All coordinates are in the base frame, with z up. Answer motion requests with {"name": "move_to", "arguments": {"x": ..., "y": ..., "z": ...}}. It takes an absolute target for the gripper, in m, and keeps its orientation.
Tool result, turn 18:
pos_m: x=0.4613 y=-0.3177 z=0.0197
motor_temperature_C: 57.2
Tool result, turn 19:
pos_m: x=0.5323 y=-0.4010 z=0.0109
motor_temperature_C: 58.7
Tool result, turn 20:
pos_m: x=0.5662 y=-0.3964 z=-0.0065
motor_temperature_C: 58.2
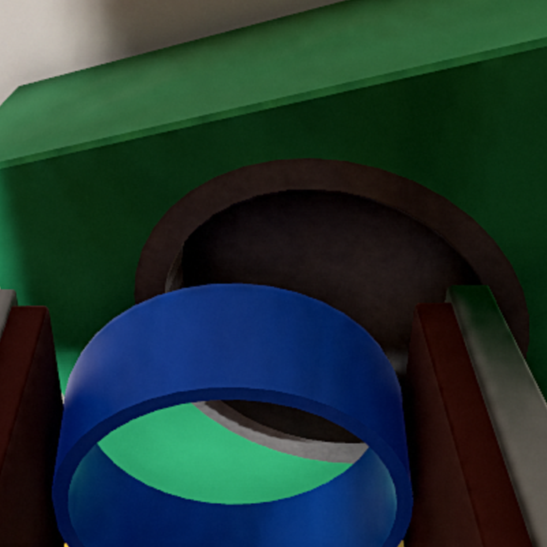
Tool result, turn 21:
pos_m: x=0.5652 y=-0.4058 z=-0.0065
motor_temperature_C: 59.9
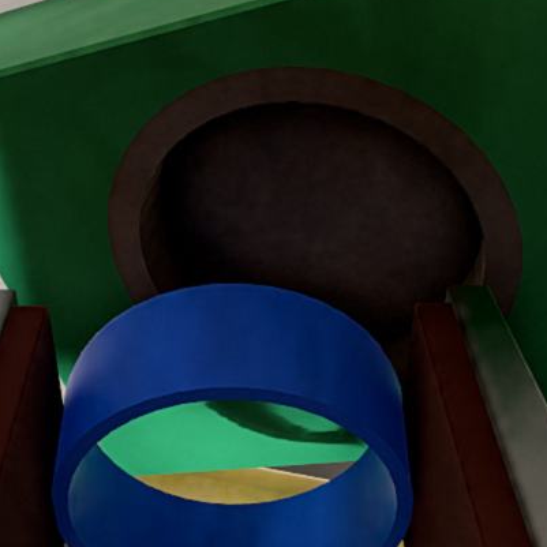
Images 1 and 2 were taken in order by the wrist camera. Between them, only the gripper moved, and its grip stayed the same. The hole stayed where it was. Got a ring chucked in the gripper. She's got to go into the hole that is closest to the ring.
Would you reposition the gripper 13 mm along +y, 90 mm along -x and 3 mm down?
{"name": "move_to", "arguments": {"x": 0.4752, "y": -0.3928, "z": -0.0095}}
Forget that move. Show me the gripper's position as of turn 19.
x=0.5323 y=-0.4010 z=0.0109
